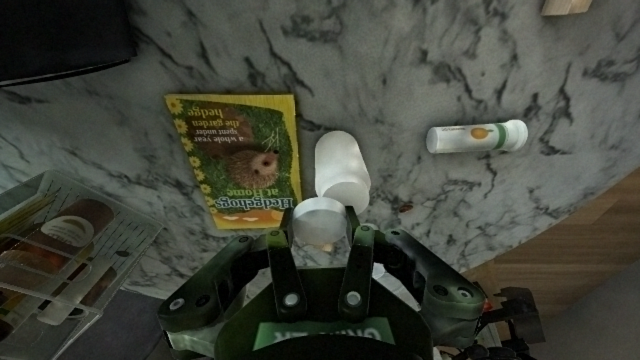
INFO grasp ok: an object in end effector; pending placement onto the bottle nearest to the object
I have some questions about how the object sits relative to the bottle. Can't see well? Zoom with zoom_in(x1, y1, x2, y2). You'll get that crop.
zoom_in(220, 130, 360, 270)
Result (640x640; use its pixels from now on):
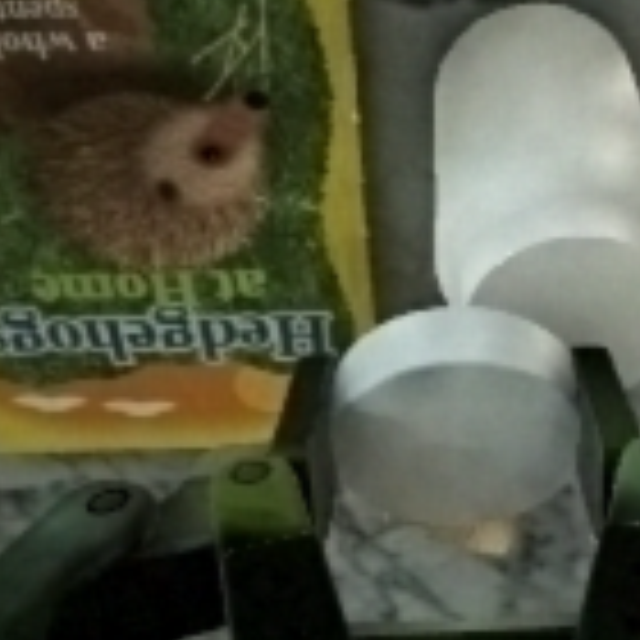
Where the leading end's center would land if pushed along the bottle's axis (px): (455, 377)
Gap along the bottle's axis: 5.0 mm
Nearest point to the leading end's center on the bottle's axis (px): (576, 342)
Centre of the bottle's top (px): (573, 324)
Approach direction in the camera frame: [-0.02, -0.58, 0.82]
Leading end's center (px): (456, 395)
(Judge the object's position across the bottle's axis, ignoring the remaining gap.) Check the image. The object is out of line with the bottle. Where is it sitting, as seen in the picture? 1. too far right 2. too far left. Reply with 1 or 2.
2
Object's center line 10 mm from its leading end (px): (458, 438)
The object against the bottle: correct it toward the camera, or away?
toward the camera
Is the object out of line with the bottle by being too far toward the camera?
No
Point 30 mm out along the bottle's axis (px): (595, 447)
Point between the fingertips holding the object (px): (455, 389)
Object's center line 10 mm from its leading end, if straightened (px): (457, 435)
